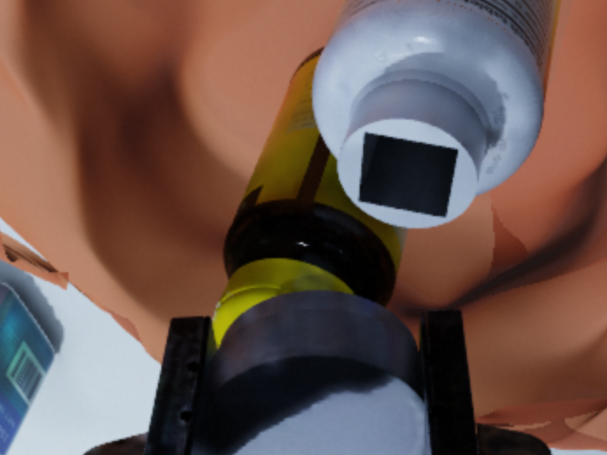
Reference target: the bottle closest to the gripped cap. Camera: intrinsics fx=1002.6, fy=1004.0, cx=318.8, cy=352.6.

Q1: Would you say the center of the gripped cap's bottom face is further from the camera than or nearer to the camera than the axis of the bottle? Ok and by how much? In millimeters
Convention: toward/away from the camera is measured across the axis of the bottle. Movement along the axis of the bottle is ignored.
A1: 8.5 mm nearer
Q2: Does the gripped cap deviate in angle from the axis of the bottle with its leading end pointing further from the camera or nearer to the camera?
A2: Further
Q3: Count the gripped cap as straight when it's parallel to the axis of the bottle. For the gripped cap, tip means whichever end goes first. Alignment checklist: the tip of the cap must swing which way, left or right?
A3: right
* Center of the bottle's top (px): [406, 176]
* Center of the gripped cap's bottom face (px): [318, 362]
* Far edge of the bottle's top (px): [391, 225]
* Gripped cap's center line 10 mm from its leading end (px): [317, 404]
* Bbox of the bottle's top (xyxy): [337, 118, 477, 228]
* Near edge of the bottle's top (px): [423, 121]
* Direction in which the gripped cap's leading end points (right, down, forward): [0.02, -0.73, 0.68]
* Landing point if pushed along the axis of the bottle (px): [386, 140]
